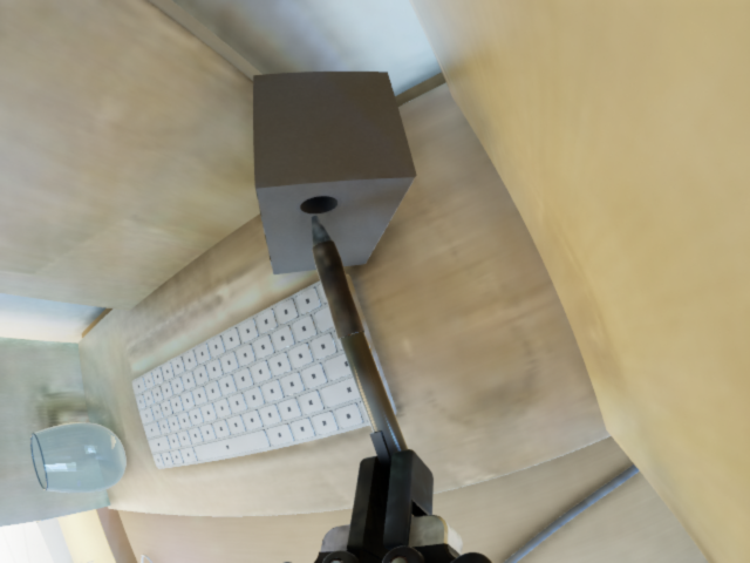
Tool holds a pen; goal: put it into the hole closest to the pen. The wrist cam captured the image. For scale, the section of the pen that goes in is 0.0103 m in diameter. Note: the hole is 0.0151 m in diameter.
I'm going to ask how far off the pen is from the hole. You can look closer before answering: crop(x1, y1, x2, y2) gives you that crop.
crop(220, 170, 360, 310)
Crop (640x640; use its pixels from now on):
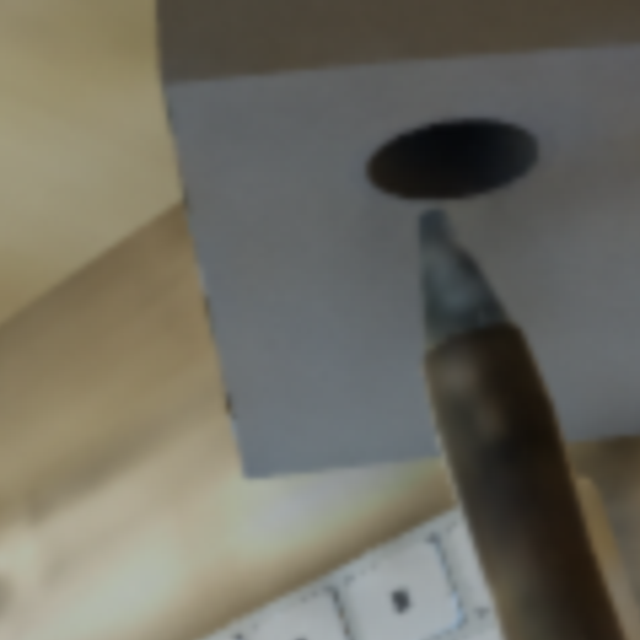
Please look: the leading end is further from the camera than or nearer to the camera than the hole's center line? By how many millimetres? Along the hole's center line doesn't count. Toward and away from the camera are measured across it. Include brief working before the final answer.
Leading end at [430, 214], hole at [453, 161]
Gap along the axis ≈ 2.1 mm
Pushed straight in, it lands at [428, 192]
Its miss has a component of 27.0 px further from the camera
Scale that way ≈ 4.97 px/mm
Offset = 27.0 / 4.97 = 5.4 mm
So: 5.4 mm further
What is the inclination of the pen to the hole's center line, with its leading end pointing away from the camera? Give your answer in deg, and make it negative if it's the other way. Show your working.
If it were straight, the pen would be seen about 65° from end-on
It's seen about 66° from end-on
Its tail end leans 66 - 65 = 1° further from the camera, so its leading end points nearer to the camera
So: -1
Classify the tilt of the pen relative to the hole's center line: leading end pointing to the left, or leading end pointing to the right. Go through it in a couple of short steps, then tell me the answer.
Leading end at [430, 214]
30 mm back along its center line: [532, 528]
If it were straight, that would be at [476, 540]
The difference has a component of 56.8 px to the right
At about 11.97 px/mm, that's 56.8 / 11.97 = 4.7 mm
Its tail end leans asin(4.7 / 30) = 9° that way, so its leading end points to the left
So: left
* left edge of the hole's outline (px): [366, 174]
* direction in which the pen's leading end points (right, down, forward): [-0.33, -0.93, 0.19]
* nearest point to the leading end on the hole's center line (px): [456, 183]
